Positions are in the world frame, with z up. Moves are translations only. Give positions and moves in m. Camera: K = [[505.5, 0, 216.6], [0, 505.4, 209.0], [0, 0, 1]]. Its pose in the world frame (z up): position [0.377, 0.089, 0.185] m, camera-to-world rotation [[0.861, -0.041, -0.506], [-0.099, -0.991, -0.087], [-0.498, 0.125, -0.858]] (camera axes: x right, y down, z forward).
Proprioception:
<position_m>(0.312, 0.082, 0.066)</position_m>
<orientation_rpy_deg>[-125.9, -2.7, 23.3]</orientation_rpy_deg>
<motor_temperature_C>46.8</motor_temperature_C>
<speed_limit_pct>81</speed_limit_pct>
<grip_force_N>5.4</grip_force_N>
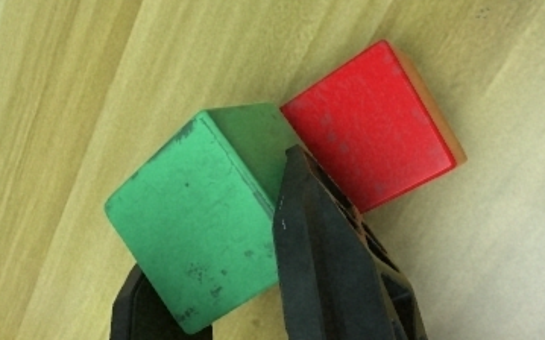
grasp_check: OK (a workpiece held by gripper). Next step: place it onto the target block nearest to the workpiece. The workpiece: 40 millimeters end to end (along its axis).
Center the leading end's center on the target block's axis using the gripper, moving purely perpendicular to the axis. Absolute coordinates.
(0.338, 0.096, 0.066)

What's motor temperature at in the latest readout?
46.8 C
